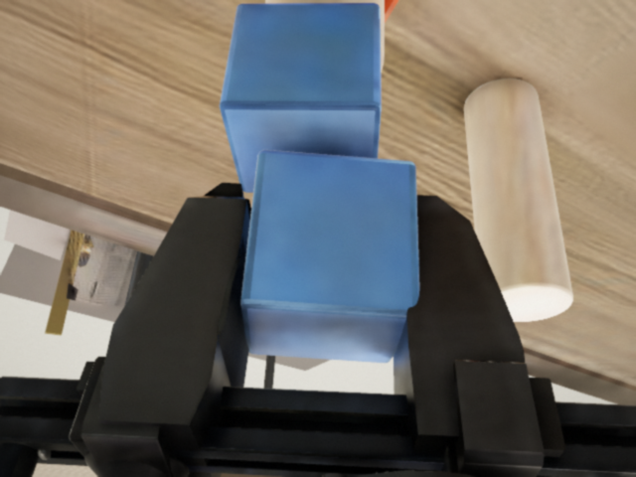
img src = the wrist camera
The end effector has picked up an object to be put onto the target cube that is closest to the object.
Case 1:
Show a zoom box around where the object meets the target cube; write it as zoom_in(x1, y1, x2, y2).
zoom_in(120, 60, 450, 390)
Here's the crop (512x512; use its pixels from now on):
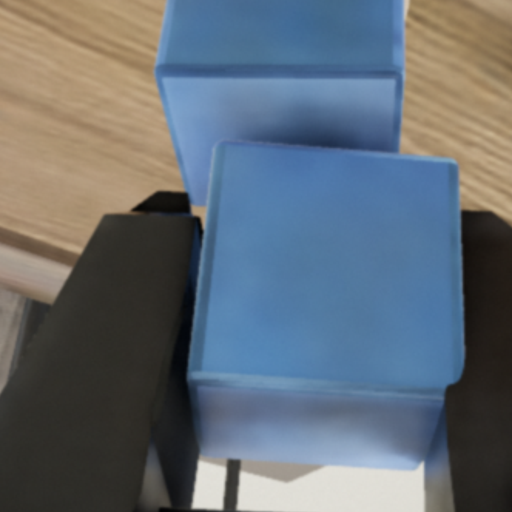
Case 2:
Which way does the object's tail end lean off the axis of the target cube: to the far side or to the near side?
Far side
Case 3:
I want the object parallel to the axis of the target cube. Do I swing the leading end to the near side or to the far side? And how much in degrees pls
Far side, 4 degrees
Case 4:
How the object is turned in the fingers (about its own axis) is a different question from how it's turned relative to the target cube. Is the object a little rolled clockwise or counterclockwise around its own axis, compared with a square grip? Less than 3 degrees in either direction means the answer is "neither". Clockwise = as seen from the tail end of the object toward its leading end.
Clockwise
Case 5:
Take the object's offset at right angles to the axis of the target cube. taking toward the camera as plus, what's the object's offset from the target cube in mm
-5.3 mm
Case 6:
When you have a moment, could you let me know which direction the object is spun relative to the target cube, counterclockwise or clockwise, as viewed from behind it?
Clockwise
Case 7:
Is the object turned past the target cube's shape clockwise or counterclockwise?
clockwise
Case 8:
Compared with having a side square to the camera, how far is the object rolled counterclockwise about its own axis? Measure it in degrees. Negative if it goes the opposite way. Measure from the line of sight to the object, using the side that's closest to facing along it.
-4
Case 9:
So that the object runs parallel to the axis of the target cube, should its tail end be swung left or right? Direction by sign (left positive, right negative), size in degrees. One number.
0
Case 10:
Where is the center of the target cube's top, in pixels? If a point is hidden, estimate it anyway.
(284, 148)
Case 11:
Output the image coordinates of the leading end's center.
(326, 208)
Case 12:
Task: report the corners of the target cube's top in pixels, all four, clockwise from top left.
(149, 70), (407, 71), (396, 212), (186, 209)
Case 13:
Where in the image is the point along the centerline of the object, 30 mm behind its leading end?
(316, 430)
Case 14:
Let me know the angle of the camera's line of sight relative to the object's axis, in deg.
59 degrees
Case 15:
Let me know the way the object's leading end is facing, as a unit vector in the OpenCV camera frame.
[0.05, -0.89, 0.45]
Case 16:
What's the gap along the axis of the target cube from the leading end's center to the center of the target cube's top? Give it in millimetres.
5.4 mm
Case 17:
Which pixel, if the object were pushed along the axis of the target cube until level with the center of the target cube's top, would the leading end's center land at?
(328, 175)
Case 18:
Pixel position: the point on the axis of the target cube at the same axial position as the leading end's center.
(282, 182)
